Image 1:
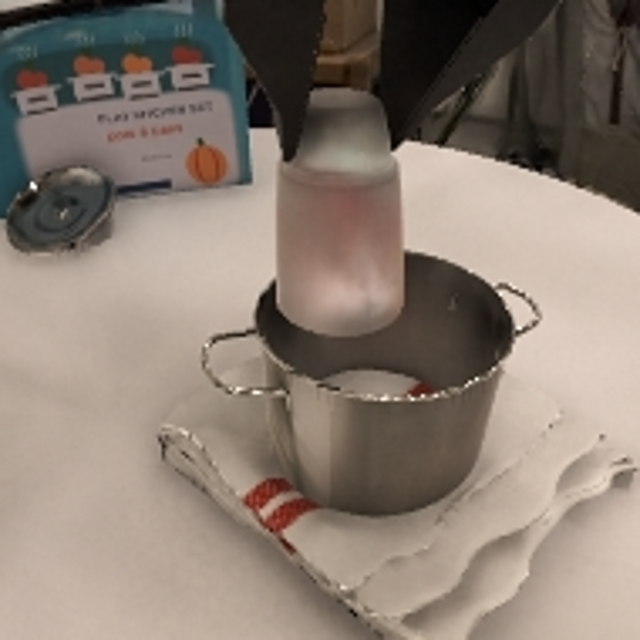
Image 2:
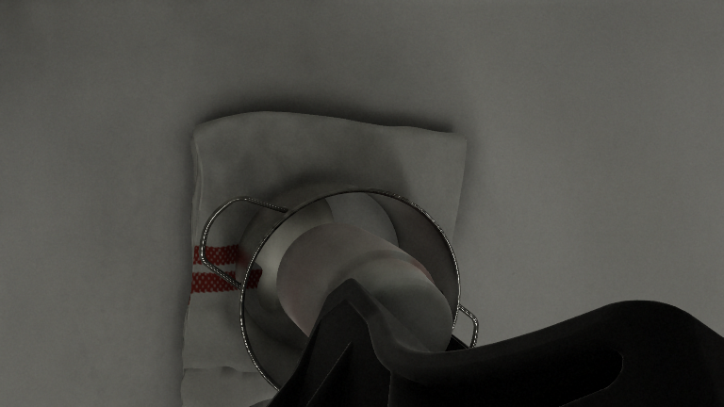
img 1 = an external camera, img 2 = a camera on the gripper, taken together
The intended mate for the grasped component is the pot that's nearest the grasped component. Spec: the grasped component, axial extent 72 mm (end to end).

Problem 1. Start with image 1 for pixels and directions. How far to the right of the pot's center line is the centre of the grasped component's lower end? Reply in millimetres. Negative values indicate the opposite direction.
-17
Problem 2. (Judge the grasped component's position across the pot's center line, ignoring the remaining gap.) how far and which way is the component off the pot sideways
17 mm left
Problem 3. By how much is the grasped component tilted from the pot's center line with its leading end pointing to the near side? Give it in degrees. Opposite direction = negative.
-2
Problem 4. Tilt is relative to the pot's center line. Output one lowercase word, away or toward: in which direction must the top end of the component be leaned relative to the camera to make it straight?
away
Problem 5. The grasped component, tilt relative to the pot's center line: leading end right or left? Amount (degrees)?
Left, 1°
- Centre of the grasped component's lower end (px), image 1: (339, 298)
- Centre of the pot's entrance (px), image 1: (385, 312)
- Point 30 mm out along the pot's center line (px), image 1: (390, 238)
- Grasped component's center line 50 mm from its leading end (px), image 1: (343, 168)
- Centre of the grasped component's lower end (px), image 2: (333, 278)
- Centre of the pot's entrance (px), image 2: (356, 302)
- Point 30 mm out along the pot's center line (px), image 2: (380, 327)
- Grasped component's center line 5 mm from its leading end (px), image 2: (336, 282)
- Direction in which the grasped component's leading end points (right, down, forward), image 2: [-0.28, -0.15, 0.95]
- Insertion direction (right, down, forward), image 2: [-0.30, -0.12, 0.95]
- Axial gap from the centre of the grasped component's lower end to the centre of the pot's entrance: 6 mm
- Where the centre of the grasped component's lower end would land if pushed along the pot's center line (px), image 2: (330, 275)
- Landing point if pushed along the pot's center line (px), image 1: (339, 312)
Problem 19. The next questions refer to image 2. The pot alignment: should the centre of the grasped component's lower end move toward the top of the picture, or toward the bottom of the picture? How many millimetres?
Down, 13 mm
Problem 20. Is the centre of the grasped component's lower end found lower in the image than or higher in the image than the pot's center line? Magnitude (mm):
Higher, 13 mm
